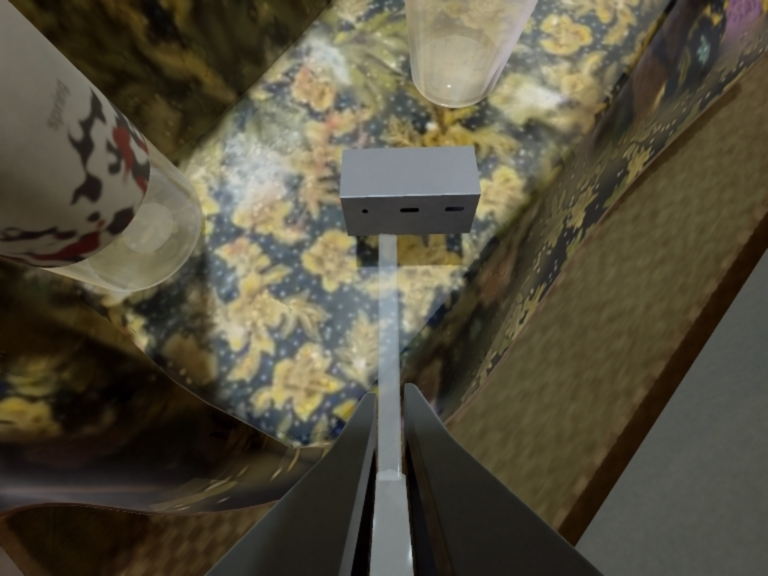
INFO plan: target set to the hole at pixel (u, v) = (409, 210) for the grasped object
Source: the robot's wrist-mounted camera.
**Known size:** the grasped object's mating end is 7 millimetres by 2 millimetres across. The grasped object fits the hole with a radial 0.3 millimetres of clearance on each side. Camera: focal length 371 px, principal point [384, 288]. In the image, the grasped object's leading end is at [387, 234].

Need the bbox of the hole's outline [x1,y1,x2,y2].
[400, 207, 419, 212]

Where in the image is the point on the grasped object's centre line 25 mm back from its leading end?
[388, 292]

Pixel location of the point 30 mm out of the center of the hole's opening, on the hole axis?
[412, 275]

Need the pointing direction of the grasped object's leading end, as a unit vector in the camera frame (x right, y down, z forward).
[-0.01, -0.89, 0.45]

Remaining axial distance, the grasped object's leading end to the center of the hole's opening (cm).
1.19 cm

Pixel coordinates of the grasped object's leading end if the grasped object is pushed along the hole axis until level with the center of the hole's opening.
[387, 210]

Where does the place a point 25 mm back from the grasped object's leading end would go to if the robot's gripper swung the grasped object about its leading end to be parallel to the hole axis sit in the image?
[388, 292]

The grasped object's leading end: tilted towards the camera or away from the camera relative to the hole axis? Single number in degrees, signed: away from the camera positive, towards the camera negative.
0

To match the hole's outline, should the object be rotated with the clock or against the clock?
against

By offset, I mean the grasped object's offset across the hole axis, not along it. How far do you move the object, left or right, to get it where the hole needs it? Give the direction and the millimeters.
9.0 mm right

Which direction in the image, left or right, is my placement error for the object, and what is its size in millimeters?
Left, 9.0 mm

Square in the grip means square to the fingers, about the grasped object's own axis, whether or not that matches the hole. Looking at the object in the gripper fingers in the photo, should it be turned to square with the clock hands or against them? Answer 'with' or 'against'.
against
